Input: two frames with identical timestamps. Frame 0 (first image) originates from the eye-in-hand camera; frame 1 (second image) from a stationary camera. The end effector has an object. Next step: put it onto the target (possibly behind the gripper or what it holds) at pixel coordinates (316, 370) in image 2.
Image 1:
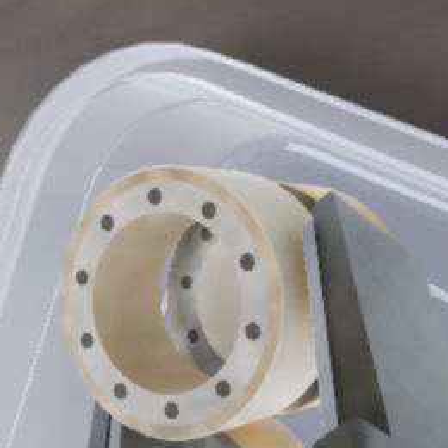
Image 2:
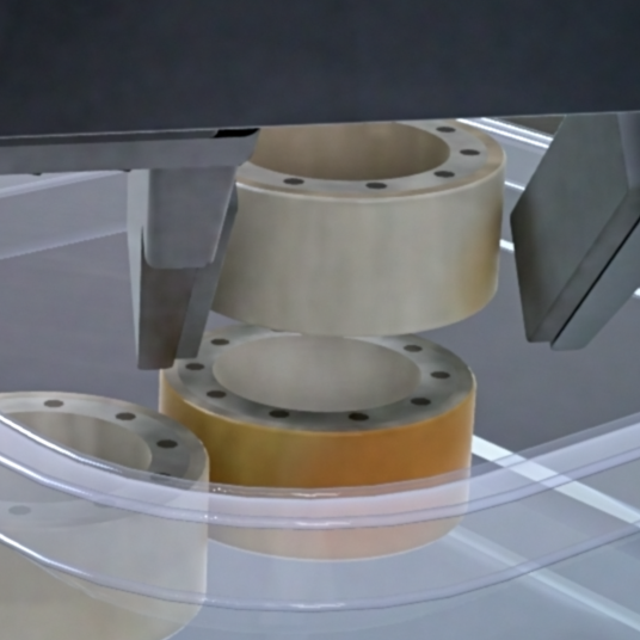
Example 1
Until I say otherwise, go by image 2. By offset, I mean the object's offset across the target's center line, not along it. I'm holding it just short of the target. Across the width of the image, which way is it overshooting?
To the right.
